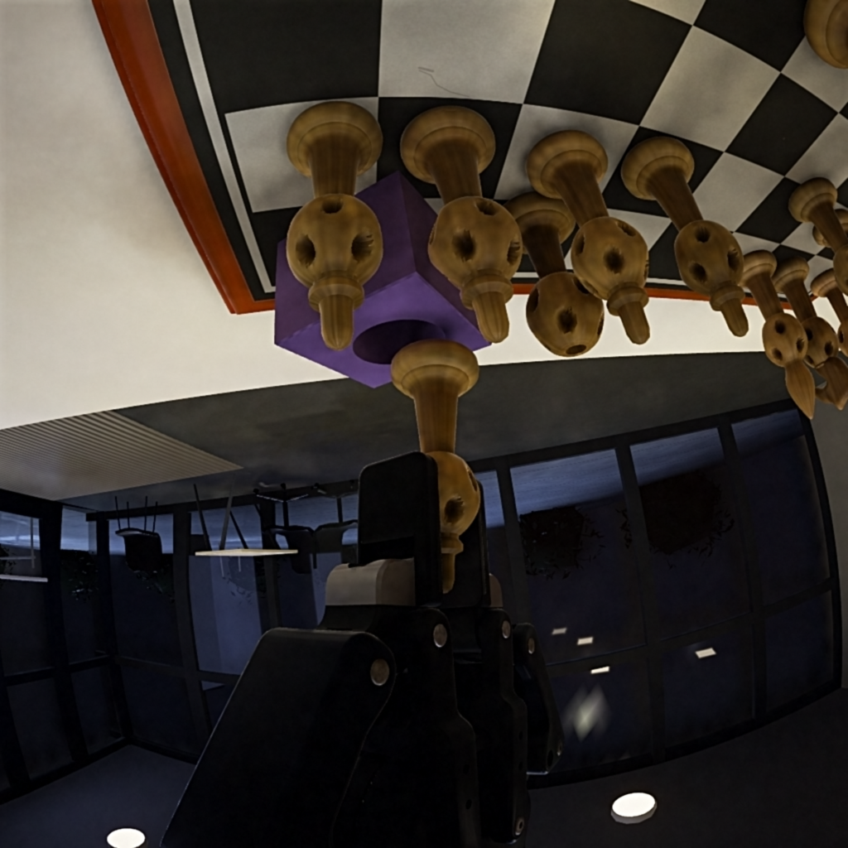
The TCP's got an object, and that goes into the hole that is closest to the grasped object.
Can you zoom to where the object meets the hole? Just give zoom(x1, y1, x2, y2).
zoom(280, 240, 620, 580)
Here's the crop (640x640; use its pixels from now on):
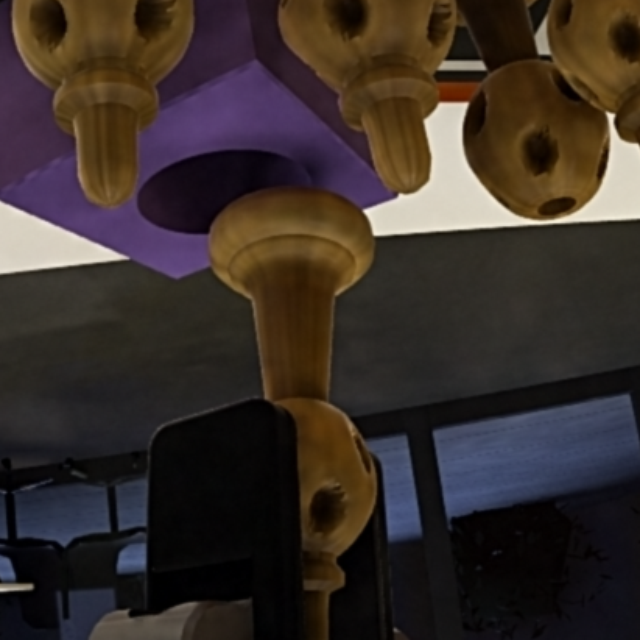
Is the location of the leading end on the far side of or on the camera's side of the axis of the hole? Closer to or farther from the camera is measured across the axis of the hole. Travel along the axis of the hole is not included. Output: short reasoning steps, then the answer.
Leading end at (290, 232), hole at (224, 195)
Gap along the axis ≈ 9.7 mm
Pushed straight in, it lands at (282, 181)
Its miss has a component of 5.6 px towards the camera
Scale that way ≈ 2.76 px/mm
Offset = 5.6 / 2.76 = 2.0 mm
Final answer: Camera's side
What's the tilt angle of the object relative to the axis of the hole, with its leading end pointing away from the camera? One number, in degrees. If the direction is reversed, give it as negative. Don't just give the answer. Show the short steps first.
If it were straight, the object would be seen about 65° from end-on
It's seen about 56° from end-on
Its tail end leans 65 - 56 = 9° towards the camera, so its leading end points away from the camera
Final answer: 9
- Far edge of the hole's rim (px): (232, 232)
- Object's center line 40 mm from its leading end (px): (299, 465)
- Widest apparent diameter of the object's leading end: 163 px
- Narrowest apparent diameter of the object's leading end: 90 px
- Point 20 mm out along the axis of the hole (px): (238, 303)
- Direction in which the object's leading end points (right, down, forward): [-0.02, -0.90, 0.44]
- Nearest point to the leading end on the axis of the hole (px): (230, 246)
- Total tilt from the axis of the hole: 11 degrees
